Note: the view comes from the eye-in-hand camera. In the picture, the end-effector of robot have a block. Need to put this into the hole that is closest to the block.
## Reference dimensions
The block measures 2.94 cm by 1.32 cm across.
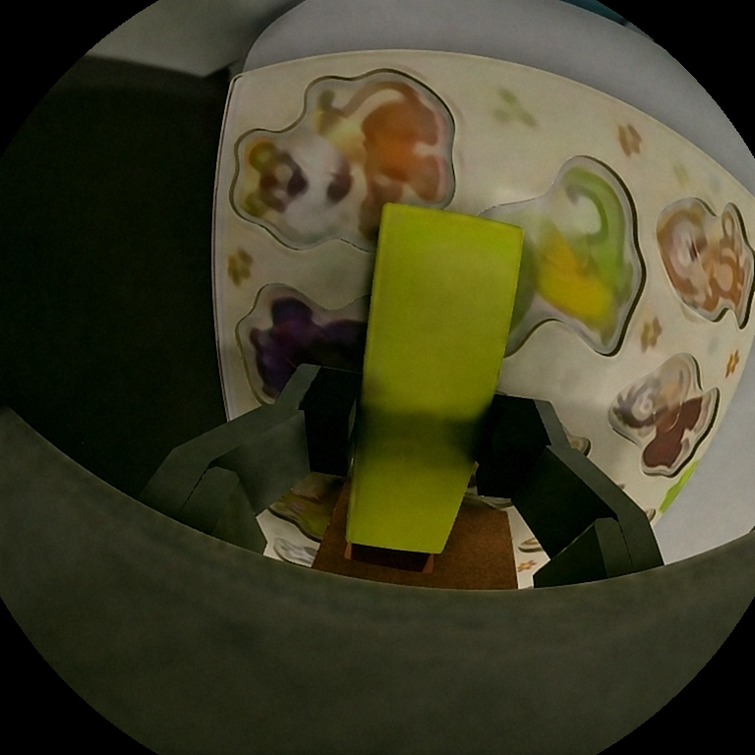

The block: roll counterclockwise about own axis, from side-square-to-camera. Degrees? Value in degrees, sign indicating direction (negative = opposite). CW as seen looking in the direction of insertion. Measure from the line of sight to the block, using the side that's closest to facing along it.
7
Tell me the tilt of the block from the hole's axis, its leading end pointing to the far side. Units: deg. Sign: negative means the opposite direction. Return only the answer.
-8
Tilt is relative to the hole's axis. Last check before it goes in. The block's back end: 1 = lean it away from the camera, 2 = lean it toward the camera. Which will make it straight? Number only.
2
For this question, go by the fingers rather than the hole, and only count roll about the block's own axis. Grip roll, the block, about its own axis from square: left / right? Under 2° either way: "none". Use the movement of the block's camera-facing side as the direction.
none
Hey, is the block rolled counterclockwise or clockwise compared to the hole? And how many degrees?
4° counterclockwise
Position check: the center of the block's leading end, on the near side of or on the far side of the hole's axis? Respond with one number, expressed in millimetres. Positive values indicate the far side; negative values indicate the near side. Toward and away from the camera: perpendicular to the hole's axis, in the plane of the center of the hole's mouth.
-1.6
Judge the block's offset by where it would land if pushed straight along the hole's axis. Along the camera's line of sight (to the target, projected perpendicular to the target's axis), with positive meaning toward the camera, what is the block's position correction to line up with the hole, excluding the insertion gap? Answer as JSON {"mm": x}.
{"mm": -1.6}
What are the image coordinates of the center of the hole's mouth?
[390, 550]
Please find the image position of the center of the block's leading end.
[394, 535]
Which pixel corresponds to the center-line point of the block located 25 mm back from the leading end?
[409, 473]
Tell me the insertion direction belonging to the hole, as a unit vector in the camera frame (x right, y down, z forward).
[-0.09, 0.90, 0.43]
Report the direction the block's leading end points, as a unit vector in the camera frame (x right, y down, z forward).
[-0.12, 0.94, 0.31]
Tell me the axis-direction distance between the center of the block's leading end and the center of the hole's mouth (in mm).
12.0
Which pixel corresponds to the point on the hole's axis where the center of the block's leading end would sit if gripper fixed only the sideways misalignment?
[395, 531]
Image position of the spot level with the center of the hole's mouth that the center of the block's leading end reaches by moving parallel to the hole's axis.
[390, 554]
